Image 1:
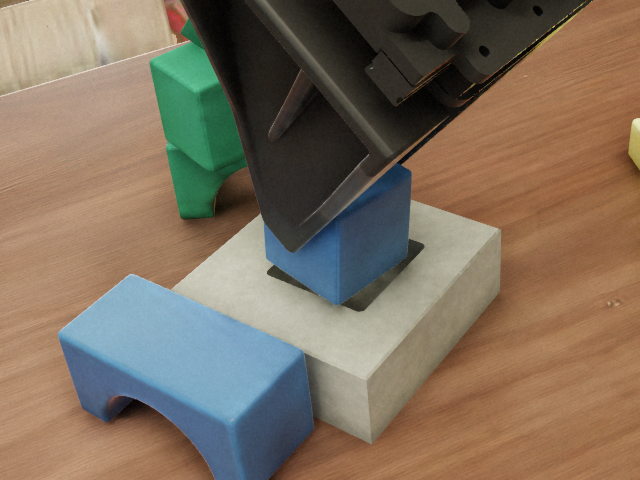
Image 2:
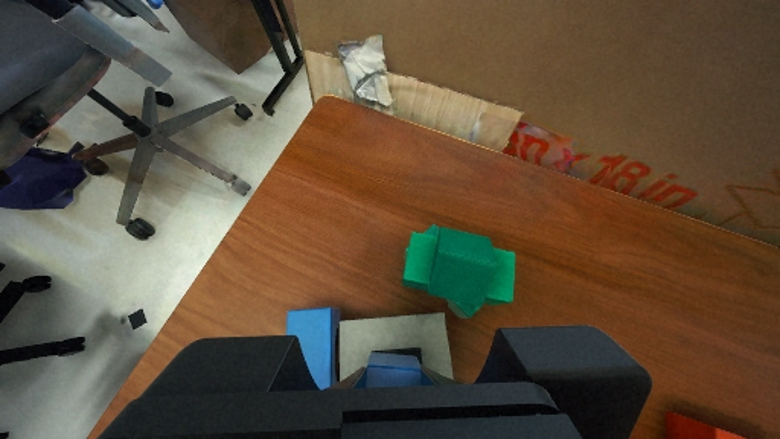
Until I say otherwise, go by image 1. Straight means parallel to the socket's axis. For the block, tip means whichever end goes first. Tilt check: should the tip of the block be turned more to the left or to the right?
right

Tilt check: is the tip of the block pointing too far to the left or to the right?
left

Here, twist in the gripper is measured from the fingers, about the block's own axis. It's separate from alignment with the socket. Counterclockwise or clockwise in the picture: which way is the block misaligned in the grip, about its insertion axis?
clockwise

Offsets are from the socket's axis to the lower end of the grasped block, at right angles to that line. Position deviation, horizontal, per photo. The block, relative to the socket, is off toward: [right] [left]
Left

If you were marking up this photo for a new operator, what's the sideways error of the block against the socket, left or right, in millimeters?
Left, 2.7 mm

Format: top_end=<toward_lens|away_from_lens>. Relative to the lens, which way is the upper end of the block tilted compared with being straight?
top_end=toward_lens

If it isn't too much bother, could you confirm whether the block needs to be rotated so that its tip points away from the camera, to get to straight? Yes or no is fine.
No

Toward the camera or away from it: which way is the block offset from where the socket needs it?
Toward

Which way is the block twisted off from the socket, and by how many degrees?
Clockwise, 9°

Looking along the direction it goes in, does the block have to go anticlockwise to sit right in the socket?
Yes

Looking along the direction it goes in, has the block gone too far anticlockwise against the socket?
No
